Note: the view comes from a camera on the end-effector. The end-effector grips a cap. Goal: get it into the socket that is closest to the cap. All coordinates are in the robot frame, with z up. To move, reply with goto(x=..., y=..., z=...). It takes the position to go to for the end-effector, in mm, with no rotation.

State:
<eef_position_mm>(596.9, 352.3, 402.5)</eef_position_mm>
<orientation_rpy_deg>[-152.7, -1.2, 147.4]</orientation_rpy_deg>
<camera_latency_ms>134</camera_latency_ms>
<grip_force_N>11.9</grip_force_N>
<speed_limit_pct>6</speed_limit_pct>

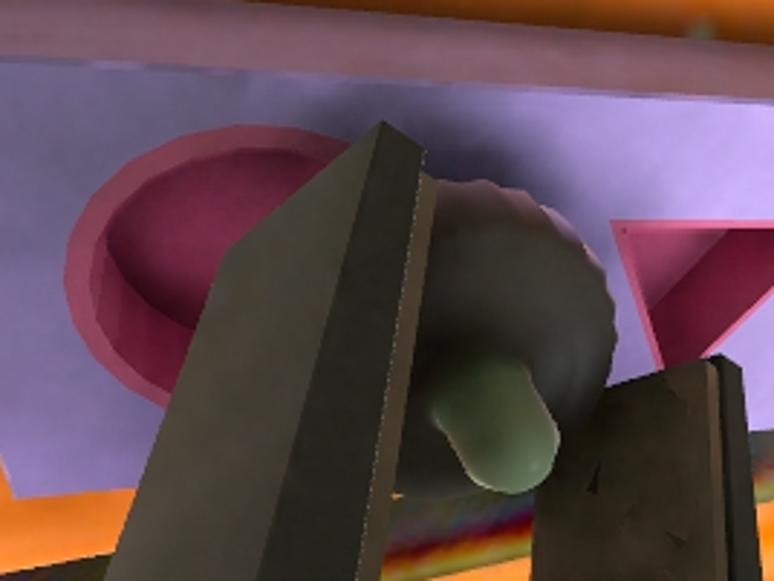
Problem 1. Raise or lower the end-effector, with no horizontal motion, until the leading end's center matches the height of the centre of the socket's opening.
goto(x=596.9, y=352.3, z=391.1)

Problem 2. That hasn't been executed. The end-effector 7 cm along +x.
goto(x=666.9, y=352.3, z=402.5)

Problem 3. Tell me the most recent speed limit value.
6%
